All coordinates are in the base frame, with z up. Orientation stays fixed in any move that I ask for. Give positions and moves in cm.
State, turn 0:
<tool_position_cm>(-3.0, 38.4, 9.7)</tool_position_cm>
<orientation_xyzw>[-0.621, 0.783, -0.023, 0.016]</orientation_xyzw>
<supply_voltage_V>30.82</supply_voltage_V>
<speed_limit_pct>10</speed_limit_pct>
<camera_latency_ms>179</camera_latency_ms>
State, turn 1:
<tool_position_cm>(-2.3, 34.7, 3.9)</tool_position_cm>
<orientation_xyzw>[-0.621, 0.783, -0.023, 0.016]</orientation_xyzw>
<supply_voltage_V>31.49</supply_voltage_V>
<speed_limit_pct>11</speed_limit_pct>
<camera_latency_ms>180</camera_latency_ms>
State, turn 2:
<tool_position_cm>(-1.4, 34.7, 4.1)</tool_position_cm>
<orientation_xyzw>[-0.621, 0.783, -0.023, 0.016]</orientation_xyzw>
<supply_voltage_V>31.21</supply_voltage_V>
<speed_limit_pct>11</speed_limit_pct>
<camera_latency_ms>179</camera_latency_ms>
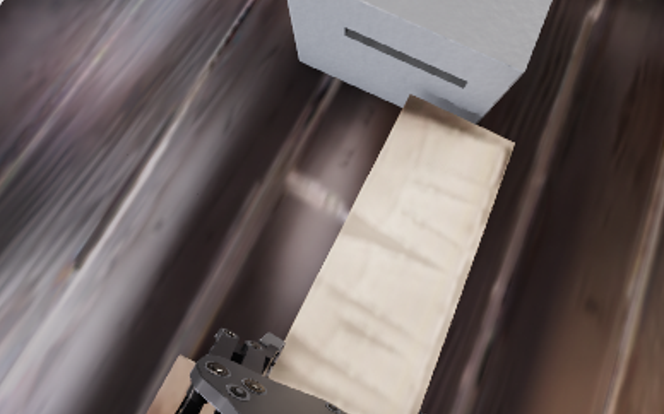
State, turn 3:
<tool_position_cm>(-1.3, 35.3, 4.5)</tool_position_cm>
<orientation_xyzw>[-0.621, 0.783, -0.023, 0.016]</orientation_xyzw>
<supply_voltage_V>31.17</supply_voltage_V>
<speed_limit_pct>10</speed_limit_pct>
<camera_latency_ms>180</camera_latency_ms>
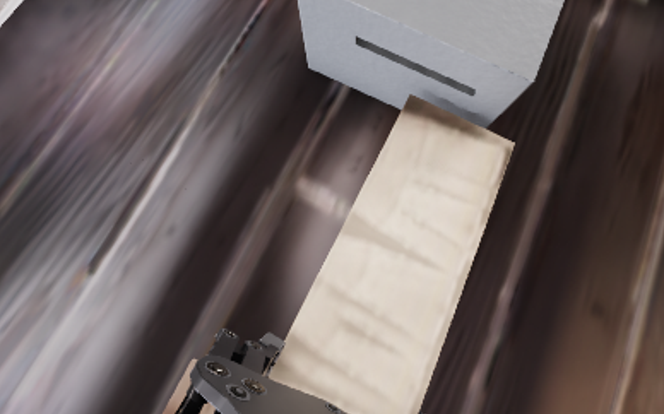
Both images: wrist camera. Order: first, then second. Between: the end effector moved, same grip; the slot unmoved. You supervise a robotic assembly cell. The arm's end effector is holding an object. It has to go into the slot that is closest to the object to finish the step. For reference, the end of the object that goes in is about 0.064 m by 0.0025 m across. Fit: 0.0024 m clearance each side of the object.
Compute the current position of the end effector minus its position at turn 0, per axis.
(1.7, -3.1, -5.2)

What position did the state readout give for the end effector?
(-1.3, 35.3, 4.5)
